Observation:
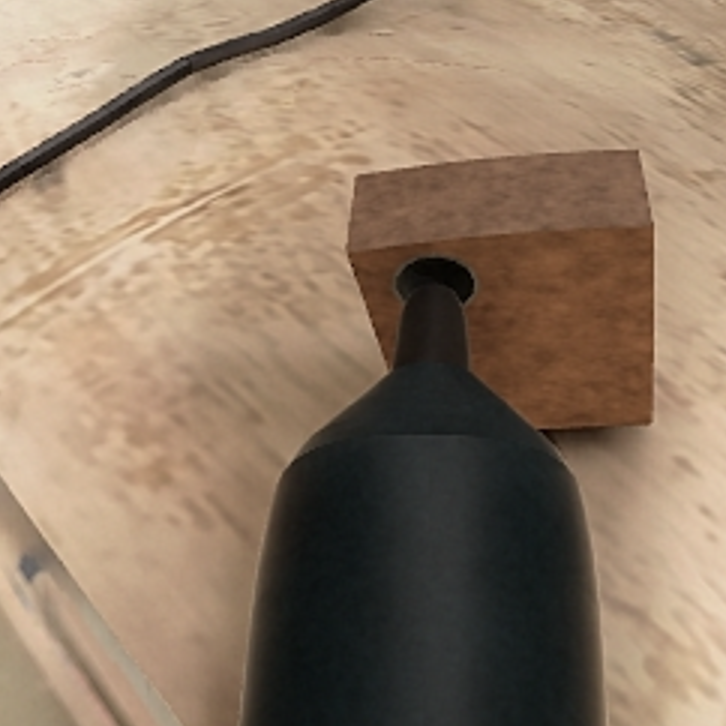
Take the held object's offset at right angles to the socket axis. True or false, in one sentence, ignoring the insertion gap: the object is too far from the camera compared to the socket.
True, it is too far from the camera.

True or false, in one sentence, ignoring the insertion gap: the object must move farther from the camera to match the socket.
False, it must not move farther from the camera.

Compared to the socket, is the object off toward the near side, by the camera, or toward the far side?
Toward the far side, 2 mm.

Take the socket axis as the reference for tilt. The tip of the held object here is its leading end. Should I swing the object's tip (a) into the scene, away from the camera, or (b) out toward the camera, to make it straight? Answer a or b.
b

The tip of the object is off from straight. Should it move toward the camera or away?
toward
